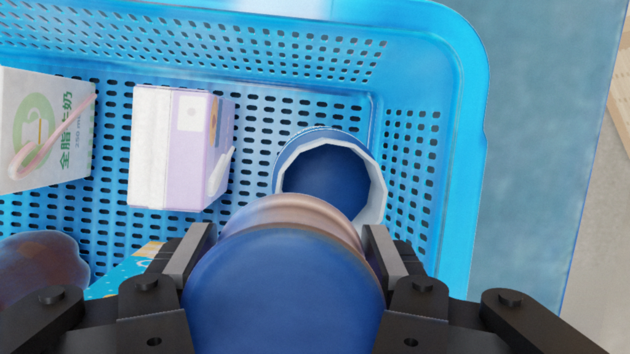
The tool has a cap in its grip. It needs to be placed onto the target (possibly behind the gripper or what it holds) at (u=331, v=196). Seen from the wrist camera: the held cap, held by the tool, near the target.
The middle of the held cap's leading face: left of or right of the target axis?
left
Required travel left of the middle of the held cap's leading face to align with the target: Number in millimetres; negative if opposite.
-14.2
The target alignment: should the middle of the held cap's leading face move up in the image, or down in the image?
up
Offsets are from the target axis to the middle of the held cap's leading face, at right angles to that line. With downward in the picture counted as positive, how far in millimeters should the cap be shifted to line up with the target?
-18.3 mm
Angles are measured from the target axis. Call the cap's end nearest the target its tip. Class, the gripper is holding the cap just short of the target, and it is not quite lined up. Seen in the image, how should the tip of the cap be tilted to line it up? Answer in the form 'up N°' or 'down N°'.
down 6°
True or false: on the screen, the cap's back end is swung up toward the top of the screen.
False
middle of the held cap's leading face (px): (289, 266)
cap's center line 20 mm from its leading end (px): (286, 294)
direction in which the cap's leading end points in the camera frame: [-0.01, -0.21, 0.98]
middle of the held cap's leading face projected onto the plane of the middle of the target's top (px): (291, 247)
